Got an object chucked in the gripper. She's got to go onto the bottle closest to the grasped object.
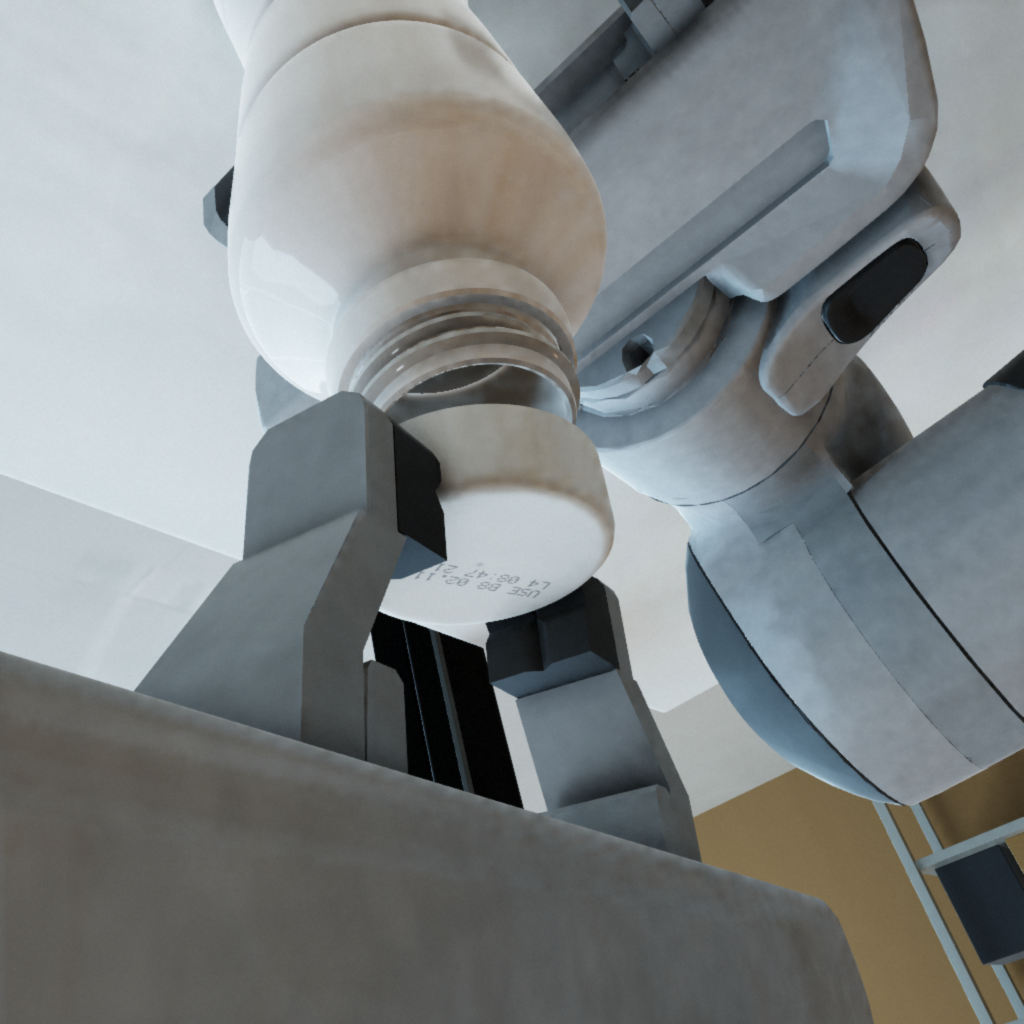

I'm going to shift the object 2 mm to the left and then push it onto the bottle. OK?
Not yet. That move goes the wrong way. Swing the object's tail end 5 degrees to the right and 3 degrees nearer to the camera, pivoting on its leading end. Move the object 2 mm to the right. Then slide it straight on.
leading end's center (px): (469, 489)
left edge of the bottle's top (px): (366, 470)
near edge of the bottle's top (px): (452, 362)
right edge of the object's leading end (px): (599, 462)
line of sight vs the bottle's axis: 49 degrees
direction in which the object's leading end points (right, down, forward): [-0.16, -0.82, 0.55]

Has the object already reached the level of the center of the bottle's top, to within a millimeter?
no
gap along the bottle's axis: 9 mm
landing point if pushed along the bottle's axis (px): (457, 444)
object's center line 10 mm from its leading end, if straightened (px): (484, 543)
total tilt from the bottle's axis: 6 degrees
